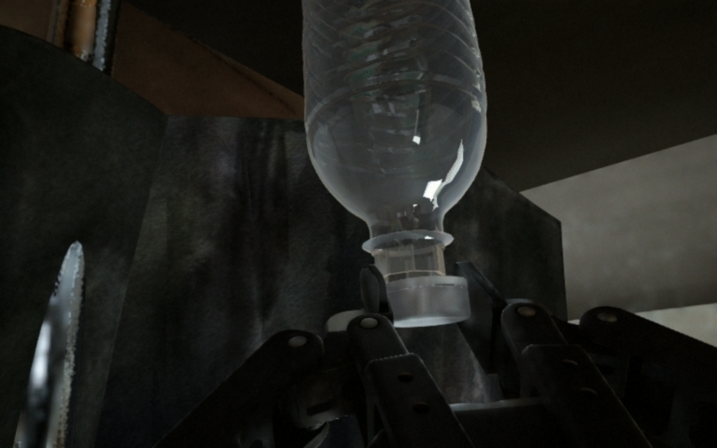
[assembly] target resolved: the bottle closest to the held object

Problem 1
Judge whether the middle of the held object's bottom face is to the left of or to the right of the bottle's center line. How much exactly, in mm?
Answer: 3 mm right
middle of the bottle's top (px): (411, 277)
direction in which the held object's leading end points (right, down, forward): [-0.07, -0.95, 0.31]
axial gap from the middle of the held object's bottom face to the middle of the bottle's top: 3 mm
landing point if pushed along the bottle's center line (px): (421, 275)
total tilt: 0 degrees
